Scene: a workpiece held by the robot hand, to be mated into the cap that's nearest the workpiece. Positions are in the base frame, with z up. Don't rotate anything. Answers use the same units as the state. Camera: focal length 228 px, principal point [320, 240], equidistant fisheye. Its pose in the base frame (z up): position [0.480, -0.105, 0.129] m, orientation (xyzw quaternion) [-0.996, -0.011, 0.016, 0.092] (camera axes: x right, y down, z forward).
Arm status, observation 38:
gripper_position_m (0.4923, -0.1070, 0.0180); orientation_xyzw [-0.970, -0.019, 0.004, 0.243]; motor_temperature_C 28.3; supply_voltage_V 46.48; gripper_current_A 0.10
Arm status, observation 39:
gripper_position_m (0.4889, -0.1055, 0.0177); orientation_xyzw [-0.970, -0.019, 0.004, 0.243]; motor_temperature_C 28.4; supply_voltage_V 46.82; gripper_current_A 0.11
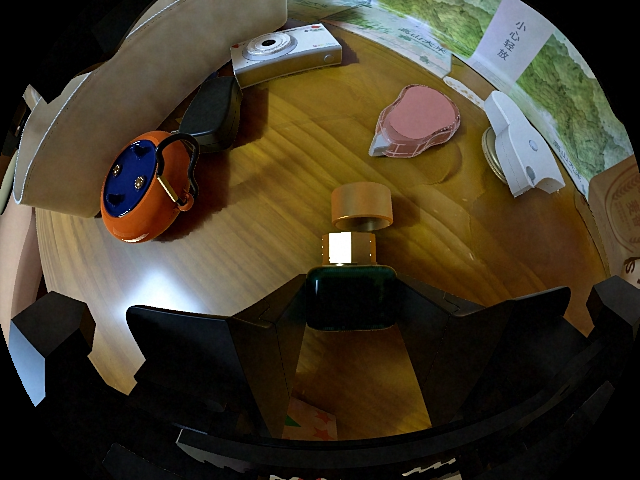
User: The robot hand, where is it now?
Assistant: (0.4889, -0.1055, 0.0177)

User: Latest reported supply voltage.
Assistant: 46.82 V
